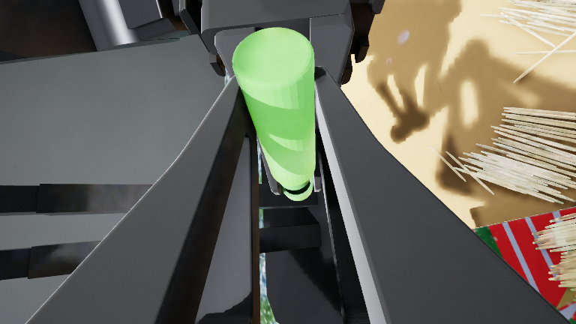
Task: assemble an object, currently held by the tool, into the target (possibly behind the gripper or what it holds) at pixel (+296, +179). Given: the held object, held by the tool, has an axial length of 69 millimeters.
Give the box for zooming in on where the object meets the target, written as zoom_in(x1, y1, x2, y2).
zoom_in(230, 100, 360, 230)
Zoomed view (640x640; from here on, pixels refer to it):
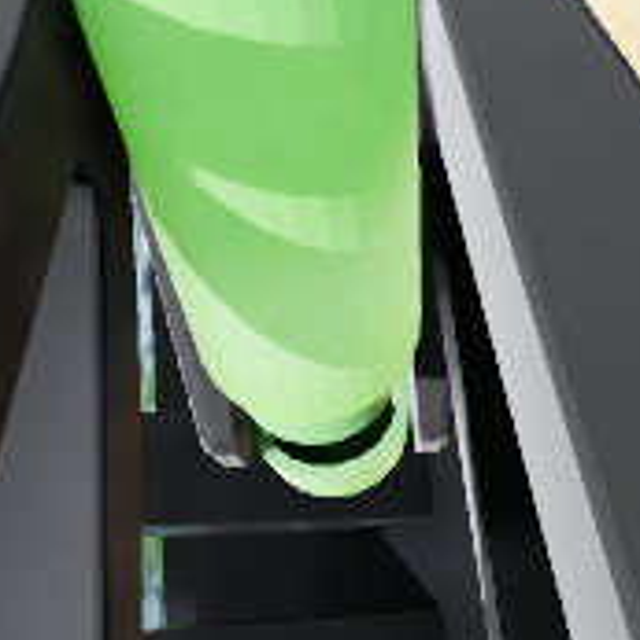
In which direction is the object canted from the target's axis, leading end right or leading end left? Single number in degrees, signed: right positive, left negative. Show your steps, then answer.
Leading end at [315, 368]
50 mm back along its center line: [252, 24]
If it were straight, that would be at [270, 211]
The difference has a component of 21.0 px left
At about 17.65 px/mm, that's 21.0 / 17.65 = 1.2 mm
Its back end leans asin(1.2 / 50) = 1° that way, so its leading end points right
Answer: +1
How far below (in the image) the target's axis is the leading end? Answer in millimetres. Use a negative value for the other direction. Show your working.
Leading end at [315, 368], target at [324, 393]
Gap along the axis ≈ 25.9 mm
Pushed straight in, it lands at [327, 409]
Its miss has a component of 16.2 px toward the bottom of the picture
Scale that way ≈ 9.0 px/mm
Offset = 16.2 / 9.0 = 1.8 mm
Answer: +1.8
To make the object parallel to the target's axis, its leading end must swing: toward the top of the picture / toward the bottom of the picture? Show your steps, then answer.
Leading end at [315, 368]
50 mm back along its center line: [252, 24]
If it were straight, that would be at [270, 211]
The difference has a component of 196.6 px toward the top of the picture
At about 16.63 px/mm, that's 196.6 / 16.63 = 11.8 mm
Its back end leans asin(11.8 / 50) = 14° that way, so its leading end points toward the bottom of the picture
Answer: up
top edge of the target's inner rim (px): [323, 321]
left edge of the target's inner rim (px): [250, 394]
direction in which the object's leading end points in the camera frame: [0.09, 0.44, 0.89]
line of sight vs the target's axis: 9°
